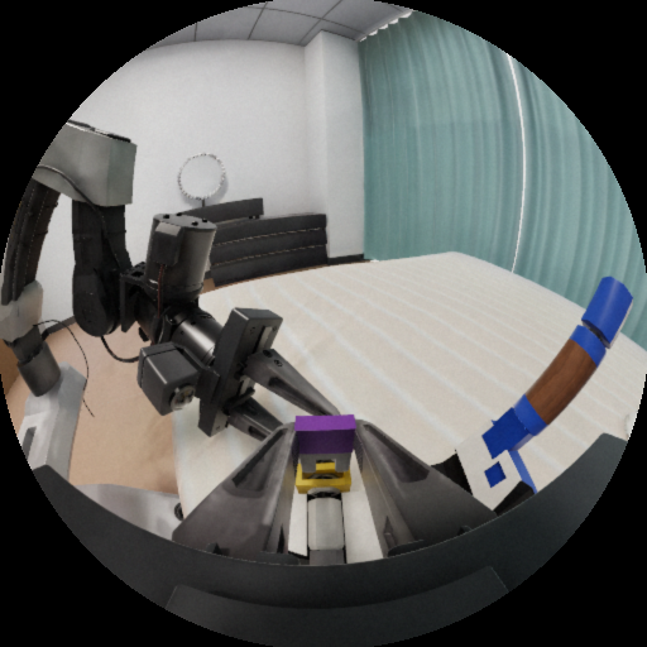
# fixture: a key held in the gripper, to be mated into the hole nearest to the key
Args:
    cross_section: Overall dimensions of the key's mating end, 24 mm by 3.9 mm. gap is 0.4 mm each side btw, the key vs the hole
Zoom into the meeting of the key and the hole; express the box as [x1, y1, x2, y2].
[260, 390, 390, 520]
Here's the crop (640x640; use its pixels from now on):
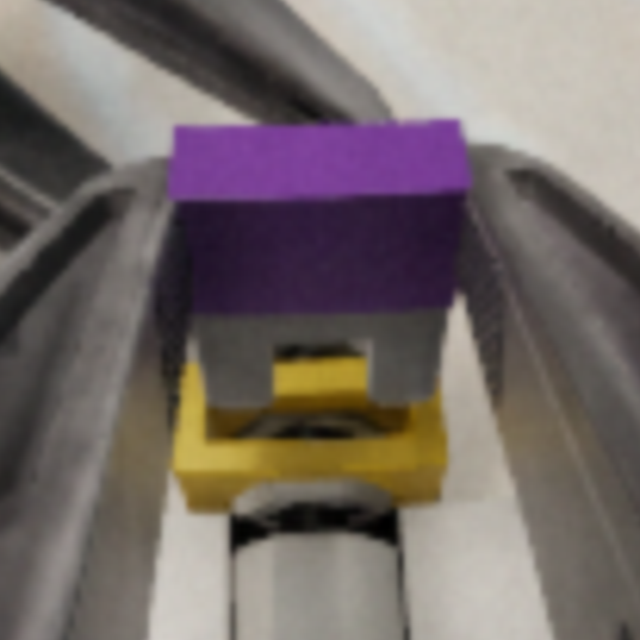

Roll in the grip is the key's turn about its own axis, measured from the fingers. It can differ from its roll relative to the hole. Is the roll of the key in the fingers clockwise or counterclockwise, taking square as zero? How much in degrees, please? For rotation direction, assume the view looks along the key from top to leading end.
clockwise, 1 degree

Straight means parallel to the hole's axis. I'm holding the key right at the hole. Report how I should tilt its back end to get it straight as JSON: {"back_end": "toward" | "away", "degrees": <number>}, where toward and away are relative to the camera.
{"back_end": "toward", "degrees": 6}

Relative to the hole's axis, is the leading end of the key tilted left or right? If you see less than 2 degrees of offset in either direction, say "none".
none

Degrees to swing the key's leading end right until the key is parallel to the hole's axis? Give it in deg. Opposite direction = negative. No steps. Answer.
1

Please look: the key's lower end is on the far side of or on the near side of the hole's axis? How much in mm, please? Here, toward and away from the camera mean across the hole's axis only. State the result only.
near side, 3 mm

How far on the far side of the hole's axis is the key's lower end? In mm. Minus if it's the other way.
-3

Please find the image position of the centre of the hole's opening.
(309, 417)

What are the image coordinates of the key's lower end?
(321, 401)

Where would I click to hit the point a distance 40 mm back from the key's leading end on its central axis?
(319, 177)

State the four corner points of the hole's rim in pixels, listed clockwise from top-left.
(205, 395), (411, 388), (416, 435), (204, 442)

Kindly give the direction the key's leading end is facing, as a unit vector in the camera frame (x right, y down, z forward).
[0.01, 0.91, 0.42]

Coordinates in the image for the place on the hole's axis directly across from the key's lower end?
(306, 373)

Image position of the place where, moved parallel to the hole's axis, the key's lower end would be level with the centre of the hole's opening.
(322, 442)
